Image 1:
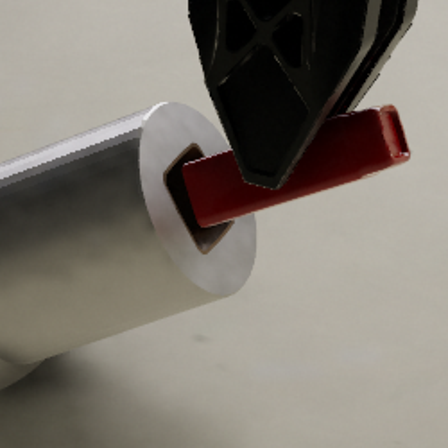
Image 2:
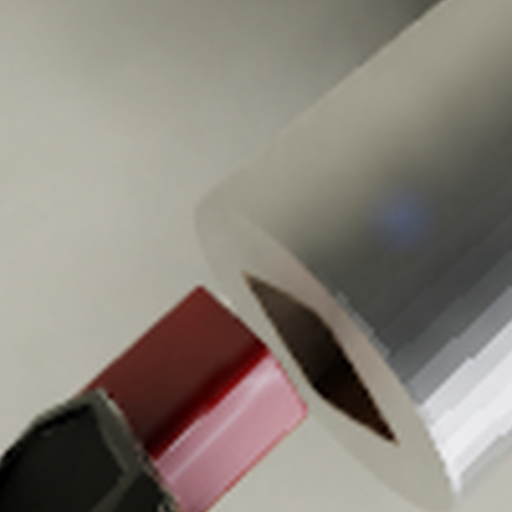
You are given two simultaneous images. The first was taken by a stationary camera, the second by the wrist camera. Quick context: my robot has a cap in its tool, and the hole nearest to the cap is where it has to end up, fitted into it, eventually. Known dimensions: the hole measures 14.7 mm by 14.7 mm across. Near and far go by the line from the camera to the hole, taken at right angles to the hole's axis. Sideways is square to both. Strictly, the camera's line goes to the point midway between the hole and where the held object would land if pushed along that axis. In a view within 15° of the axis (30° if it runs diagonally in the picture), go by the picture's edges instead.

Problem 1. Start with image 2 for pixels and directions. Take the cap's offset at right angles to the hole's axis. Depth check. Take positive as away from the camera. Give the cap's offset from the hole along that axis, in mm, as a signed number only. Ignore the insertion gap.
-5.0
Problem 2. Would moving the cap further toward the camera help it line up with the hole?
No
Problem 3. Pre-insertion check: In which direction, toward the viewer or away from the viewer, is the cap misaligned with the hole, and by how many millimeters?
Toward the viewer, 5.0 mm
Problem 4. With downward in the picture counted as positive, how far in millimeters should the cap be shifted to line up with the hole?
+4.1 mm
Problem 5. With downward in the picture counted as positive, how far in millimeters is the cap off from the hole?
-4.1 mm
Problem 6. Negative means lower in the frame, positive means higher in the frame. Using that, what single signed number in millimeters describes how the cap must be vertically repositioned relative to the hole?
-4.1 mm
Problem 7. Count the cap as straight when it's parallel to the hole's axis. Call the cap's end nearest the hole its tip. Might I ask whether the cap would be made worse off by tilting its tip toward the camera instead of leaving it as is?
Yes
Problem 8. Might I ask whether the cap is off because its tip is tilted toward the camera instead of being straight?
Yes
